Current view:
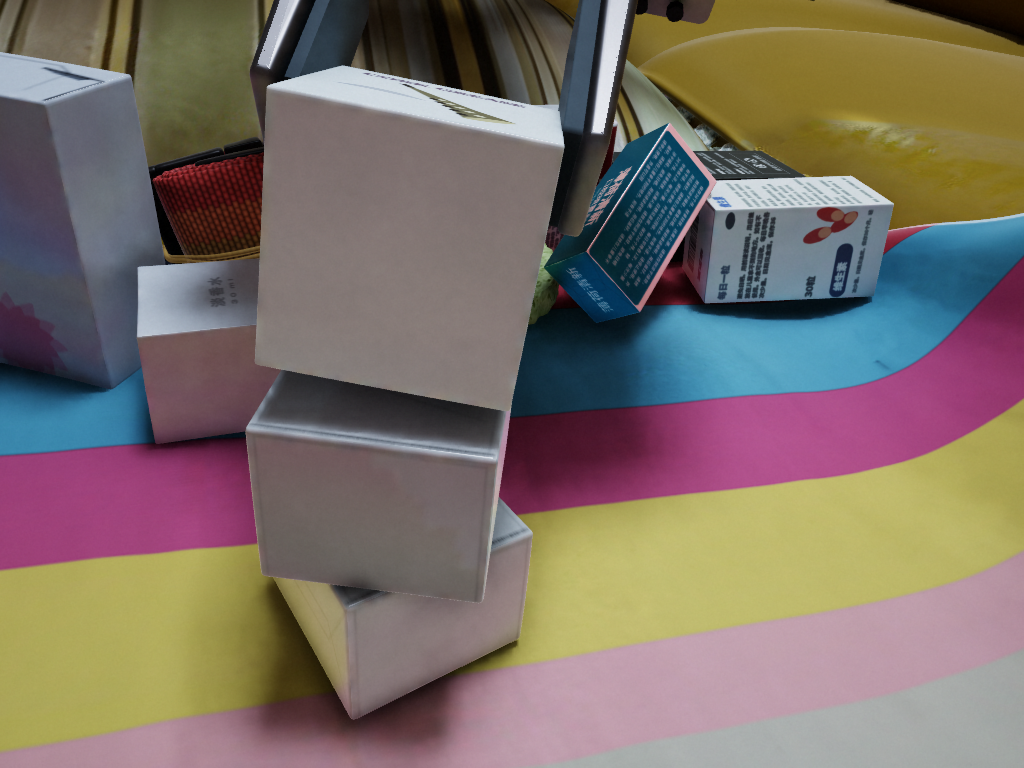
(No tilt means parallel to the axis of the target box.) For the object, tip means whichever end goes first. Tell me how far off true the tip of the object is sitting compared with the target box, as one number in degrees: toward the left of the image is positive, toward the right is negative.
6°
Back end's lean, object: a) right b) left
a
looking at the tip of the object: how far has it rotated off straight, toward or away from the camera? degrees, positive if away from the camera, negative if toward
-7°
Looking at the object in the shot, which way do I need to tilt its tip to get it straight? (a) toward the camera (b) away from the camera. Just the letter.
b
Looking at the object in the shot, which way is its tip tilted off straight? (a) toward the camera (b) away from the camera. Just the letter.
a
